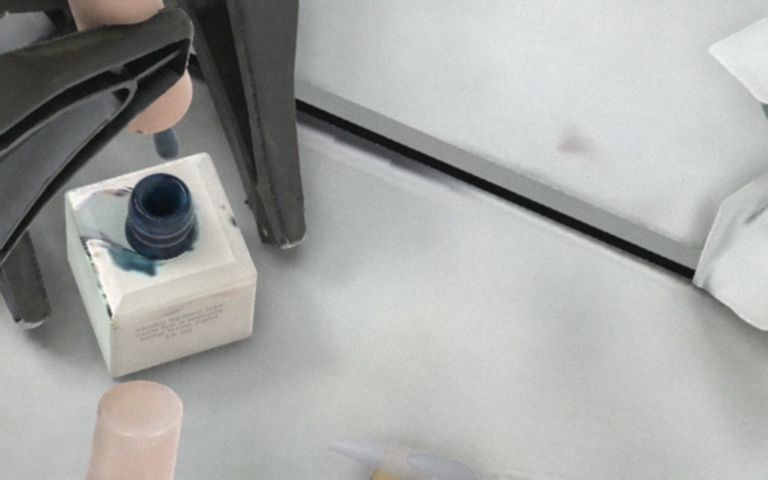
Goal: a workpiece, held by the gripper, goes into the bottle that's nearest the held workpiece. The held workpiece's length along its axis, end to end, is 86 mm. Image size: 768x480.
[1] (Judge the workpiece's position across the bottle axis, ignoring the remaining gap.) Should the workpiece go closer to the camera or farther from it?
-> Closer
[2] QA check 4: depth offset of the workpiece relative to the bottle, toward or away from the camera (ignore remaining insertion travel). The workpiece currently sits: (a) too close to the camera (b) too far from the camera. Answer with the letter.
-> b
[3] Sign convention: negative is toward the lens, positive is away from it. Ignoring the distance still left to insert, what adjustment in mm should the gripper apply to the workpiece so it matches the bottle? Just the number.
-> -2
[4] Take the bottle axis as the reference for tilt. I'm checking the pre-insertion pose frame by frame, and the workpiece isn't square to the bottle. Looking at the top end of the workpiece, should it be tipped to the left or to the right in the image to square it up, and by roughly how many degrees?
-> To the right, about 9°
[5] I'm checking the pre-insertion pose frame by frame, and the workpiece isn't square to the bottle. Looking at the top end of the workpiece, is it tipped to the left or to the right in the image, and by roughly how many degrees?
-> To the left, about 9°
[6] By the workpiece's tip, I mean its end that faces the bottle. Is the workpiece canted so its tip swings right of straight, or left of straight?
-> Right
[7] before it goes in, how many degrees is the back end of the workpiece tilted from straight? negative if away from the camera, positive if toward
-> +6°
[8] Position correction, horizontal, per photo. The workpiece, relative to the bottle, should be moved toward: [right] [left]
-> Left
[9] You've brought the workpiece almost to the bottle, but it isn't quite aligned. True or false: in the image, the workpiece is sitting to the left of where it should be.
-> False
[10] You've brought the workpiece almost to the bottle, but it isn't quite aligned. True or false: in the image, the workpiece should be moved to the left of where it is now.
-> True
